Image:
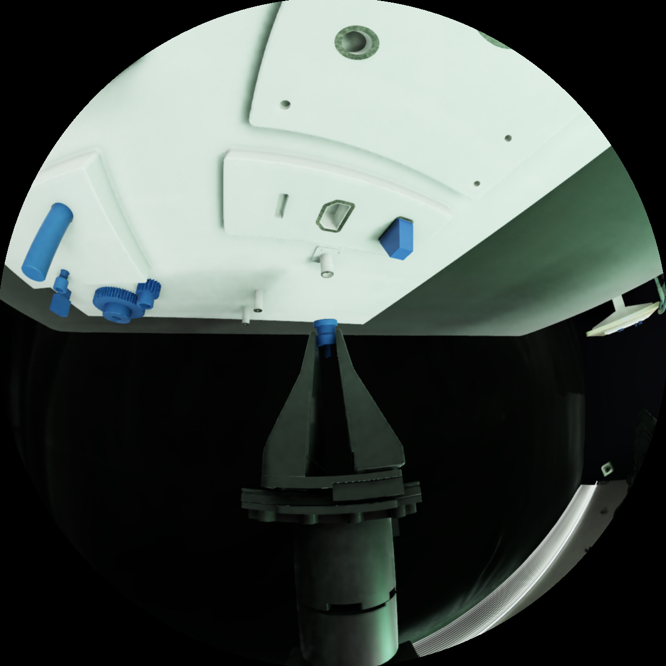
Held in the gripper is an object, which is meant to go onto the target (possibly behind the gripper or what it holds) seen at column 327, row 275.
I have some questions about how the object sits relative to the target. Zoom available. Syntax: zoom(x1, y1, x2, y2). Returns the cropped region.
zoom(260, 250, 400, 390)
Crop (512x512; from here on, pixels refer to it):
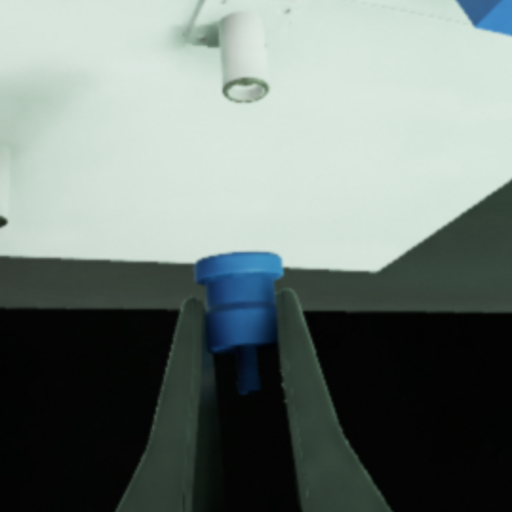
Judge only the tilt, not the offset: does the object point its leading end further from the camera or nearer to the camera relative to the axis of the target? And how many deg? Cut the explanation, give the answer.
Nearer, 8.0 degrees
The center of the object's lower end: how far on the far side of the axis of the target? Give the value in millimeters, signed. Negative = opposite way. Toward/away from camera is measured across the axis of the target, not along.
-0.3
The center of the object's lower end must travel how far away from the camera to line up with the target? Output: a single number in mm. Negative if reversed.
0.3
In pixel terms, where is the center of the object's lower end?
(237, 259)
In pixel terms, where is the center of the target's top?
(246, 92)
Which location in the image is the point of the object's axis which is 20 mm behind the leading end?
(248, 380)
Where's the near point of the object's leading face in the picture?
(236, 250)
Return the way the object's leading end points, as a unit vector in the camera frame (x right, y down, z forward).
[-0.09, -0.99, 0.14]
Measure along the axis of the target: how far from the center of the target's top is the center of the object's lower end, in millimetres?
31.7 mm
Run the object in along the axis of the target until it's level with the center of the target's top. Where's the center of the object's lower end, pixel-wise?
(226, 92)
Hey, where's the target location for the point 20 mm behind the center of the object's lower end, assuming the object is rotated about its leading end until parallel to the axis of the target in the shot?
(245, 378)
